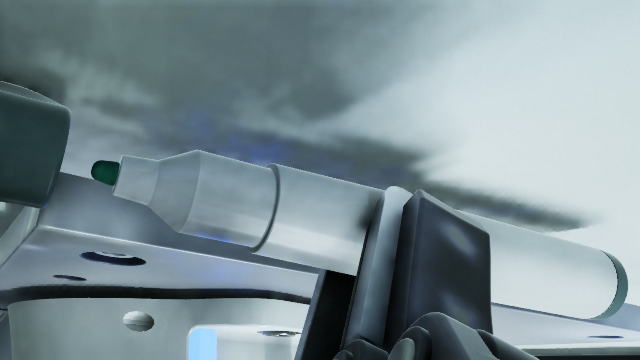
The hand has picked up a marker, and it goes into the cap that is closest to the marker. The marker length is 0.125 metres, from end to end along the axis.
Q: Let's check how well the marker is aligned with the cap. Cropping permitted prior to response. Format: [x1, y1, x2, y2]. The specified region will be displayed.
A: [20, 30, 260, 270]
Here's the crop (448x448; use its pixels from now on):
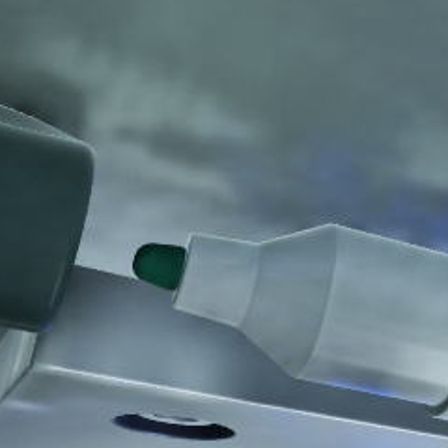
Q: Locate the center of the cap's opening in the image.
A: (68, 239)
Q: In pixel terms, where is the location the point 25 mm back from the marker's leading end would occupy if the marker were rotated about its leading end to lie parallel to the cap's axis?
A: (391, 316)
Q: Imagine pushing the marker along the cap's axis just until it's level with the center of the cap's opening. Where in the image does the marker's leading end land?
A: (70, 244)
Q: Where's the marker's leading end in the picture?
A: (133, 258)
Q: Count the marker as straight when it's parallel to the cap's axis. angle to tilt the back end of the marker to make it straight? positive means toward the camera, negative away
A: -7°
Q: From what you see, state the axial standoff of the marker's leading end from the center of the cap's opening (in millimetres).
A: 5.2 mm
